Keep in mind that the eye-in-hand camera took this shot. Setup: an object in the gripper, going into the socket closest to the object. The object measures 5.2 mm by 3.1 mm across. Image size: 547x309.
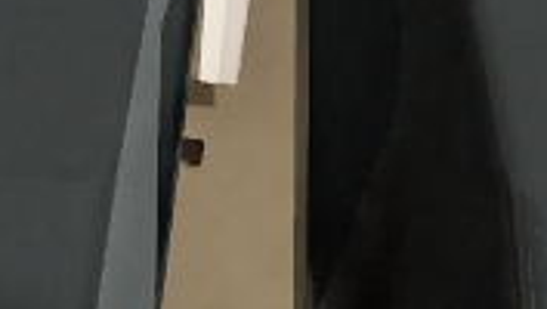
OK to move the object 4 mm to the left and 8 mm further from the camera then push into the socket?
No. That move goes the wrong way. Swing the object's back end 3° nearer to the camera, pivoting on its leading end. Turn it 3° anticlockwise, as seen from its back end. Shift the object 4 mm to the left and 8 mm nearer to the camera. Then push it straight in.

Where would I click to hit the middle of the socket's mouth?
[181, 150]

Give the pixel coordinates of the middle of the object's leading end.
[219, 73]

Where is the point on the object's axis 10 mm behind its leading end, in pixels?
[222, 46]

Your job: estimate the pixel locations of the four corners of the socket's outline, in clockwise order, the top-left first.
[162, 133], [205, 140], [201, 167], [158, 161]

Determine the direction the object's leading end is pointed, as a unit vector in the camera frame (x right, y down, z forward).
[0.05, 0.41, 0.91]

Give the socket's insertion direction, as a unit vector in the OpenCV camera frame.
[0.05, 0.36, 0.93]

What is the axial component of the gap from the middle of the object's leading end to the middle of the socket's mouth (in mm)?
14

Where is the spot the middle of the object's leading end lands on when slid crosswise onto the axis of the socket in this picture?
[183, 122]

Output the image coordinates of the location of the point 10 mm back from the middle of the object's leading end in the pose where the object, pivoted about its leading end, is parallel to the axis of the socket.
[222, 49]

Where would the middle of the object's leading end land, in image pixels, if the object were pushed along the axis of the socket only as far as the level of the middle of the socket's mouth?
[215, 103]

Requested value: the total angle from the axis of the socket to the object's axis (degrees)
3

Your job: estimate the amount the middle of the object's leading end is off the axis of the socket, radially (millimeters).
9
